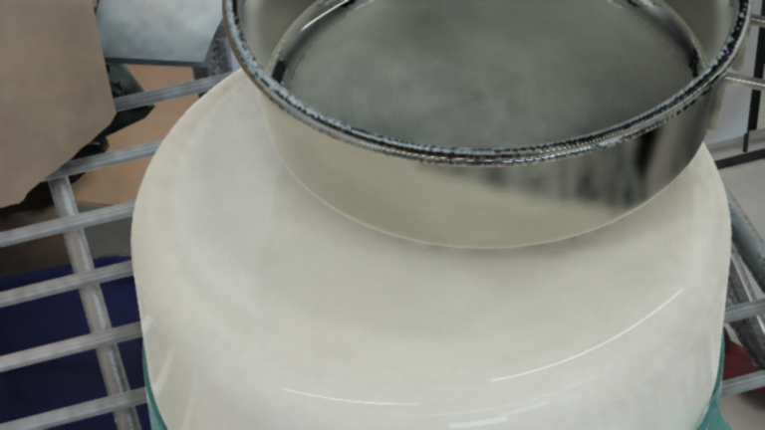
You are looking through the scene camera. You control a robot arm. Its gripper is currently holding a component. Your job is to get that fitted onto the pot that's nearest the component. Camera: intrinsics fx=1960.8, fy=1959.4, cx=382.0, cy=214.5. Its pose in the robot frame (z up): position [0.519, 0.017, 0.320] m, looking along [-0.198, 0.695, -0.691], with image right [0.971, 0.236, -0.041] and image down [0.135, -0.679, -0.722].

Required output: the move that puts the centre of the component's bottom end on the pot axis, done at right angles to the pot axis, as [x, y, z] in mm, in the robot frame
[-10.1, -13.9, 0.0]
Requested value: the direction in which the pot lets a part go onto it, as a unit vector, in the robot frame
[0.00, 0.00, -1.00]
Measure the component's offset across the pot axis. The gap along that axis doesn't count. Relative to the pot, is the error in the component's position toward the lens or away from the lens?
Away from the lens
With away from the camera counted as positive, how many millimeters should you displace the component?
-11.3 mm
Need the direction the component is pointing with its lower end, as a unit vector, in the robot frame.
[0.00, 0.00, -1.00]
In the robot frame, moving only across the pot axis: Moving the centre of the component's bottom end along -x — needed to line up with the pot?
Yes
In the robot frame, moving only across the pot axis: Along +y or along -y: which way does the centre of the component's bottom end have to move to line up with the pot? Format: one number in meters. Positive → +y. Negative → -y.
-0.0139
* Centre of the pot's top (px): (422, 183)
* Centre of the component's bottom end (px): (486, 100)
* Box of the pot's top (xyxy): [157, 17, 692, 384]
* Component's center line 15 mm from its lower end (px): (485, 40)
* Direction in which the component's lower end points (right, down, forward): [0.04, 0.72, 0.69]
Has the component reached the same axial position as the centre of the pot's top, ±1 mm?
No
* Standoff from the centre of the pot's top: 0.0116 m
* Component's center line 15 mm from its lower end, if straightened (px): (486, 40)
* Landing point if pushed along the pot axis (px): (486, 143)
